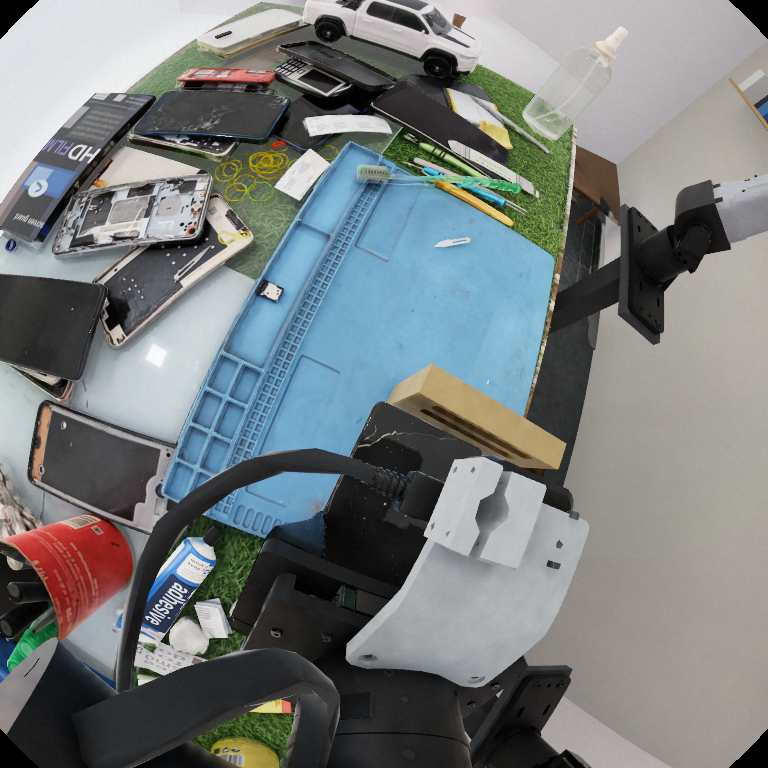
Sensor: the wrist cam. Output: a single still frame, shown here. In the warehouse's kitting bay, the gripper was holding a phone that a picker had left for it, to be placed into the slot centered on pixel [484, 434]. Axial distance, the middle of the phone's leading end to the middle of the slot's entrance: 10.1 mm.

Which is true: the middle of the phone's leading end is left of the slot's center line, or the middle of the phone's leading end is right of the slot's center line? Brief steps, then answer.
Leading end at [432, 425], slot at [484, 434]
Gap along the axis ≈ 10.1 mm
Pushed straight in, it lands at [439, 410]
Its miss has a component of 51.3 px left
Scale that way ≈ 1.6 px/mm
Offset = 51.3 / 1.6 = 32.1 mm
Answer: left

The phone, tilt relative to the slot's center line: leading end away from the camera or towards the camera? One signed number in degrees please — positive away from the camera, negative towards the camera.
-4

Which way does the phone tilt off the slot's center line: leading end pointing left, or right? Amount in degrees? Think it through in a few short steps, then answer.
Leading end at [432, 425]
50 mm back along its center line: [397, 501]
If it were straight, that would be at [397, 501]
The difference has a component of 0.7 px left
At about 1.7 px/mm, that's 0.7 / 1.7 = 0.4 mm
Its tail end leans asin(0.4 / 50) = 0° that way
Answer: 0°

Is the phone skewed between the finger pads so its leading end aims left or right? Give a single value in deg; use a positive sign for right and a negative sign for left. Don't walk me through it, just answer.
0

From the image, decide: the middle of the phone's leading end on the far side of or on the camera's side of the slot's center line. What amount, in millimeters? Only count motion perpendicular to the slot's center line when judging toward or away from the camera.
Can't tell exactly from this view: somewhere between 17.0 mm to the camera's side and 6.0 mm to the camera's side. A closer look or another angle would help.

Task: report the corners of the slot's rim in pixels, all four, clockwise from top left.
[429, 407], [437, 405], [534, 459], [524, 458]

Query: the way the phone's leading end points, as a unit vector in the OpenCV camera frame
[0.43, -0.89, 0.18]

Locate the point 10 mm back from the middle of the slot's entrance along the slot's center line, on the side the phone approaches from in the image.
[478, 449]

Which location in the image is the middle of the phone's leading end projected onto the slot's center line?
[478, 449]
